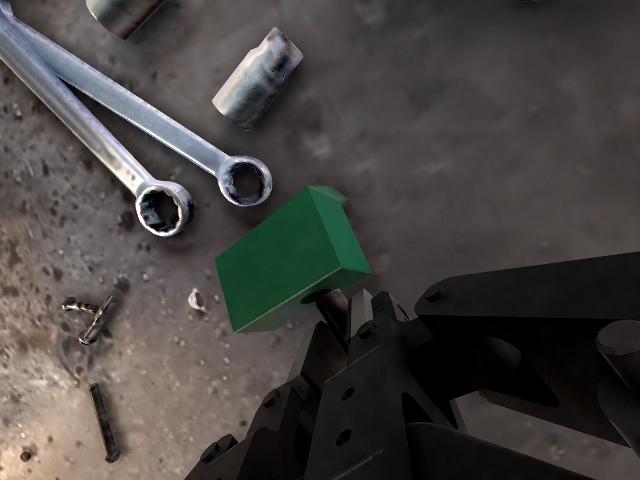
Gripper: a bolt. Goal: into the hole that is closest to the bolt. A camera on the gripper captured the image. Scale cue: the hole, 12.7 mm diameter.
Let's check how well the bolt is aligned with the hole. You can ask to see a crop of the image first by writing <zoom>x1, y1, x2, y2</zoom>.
<zoom>290, 250, 390, 350</zoom>
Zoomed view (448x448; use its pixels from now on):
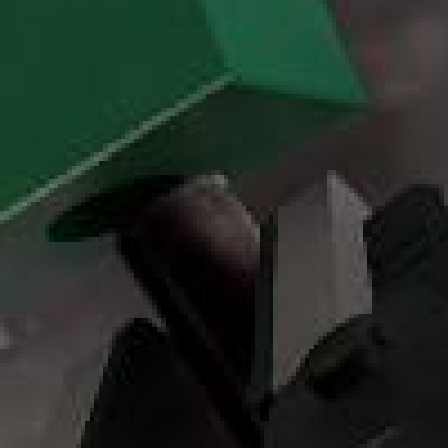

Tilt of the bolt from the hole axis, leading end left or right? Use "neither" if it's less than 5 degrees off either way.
left

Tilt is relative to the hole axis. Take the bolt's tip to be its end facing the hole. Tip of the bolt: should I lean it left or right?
Right.

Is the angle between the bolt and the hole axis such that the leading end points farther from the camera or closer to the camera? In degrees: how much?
2 degrees farther
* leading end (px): (168, 212)
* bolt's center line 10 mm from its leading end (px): (235, 312)
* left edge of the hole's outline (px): (44, 237)
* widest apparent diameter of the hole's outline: 151 px
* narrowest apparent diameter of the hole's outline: 42 px
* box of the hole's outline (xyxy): [45, 174, 186, 241]
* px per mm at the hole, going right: 12.0
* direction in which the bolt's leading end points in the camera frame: [-0.53, -0.73, 0.43]
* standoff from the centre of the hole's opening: 1.9 mm
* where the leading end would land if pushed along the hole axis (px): (160, 192)
